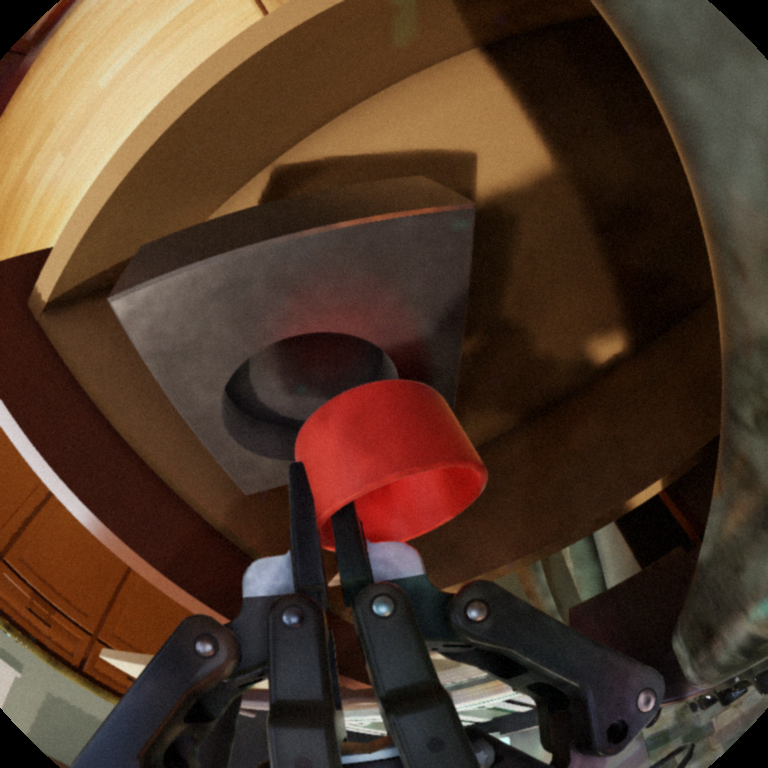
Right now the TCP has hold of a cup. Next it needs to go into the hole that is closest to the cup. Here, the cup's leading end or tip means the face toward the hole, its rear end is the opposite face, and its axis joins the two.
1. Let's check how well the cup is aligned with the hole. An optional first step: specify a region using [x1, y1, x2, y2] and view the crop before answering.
[120, 190, 570, 640]
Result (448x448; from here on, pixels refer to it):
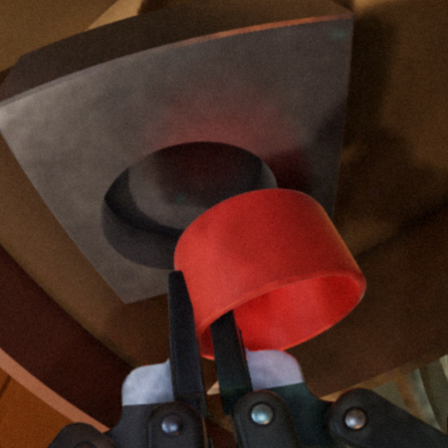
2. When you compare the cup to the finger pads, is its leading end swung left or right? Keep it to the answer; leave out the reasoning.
left
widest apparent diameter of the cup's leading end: 151 px
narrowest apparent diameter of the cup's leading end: 87 px
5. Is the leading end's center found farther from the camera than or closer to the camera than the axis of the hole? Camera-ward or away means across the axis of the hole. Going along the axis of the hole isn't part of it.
farther
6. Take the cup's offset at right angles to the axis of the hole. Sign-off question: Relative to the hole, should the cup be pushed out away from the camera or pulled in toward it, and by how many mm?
In toward the camera, 11.8 mm
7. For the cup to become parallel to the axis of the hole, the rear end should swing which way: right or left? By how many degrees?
0°
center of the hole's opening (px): (192, 216)
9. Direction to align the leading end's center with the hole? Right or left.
left
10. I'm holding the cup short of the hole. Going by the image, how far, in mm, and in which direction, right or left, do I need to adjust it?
15.5 mm, left
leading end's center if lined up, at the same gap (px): (196, 235)
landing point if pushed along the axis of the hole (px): (243, 224)
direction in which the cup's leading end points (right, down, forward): [-0.32, -0.69, 0.65]
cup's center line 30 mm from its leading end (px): (281, 321)
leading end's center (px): (250, 241)
